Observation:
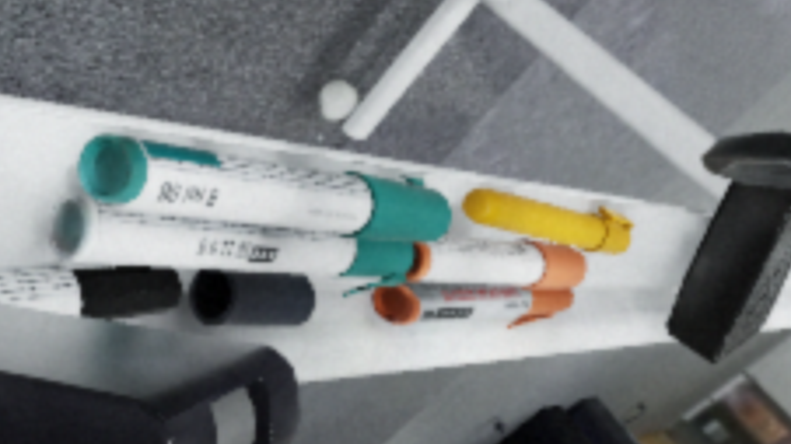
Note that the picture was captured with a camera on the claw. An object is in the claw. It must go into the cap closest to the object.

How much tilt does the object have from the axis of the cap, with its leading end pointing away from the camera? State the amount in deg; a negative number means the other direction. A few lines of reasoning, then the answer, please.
Leading end at (164, 287)
50 mm back along its center line: (19, 303)
If it were straight, that would be at (14, 276)
The difference has a component of 6.8 px closer to the camera
At about 2.4 px/mm, that's 6.8 / 2.4 = 2.8 mm
Its rear end leans asin(2.8 / 50) = 3° that way, so its leading end points farther from the camera
Answer: 3
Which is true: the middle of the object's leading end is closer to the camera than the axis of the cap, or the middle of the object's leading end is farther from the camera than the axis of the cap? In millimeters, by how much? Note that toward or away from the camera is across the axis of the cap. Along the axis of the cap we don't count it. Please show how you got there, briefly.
Leading end at (164, 287), cap at (212, 293)
Gap along the axis ≈ 25.5 mm
Pushed straight in, it lands at (225, 291)
Its miss has a component of 12.2 px closer to the camera
Scale that way ≈ 2.46 px/mm
Offset = 12.2 / 2.46 = 5.0 mm
Answer: 5.0 mm closer
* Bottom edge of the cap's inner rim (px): (211, 319)
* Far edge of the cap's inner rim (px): (194, 292)
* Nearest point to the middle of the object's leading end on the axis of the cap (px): (151, 289)
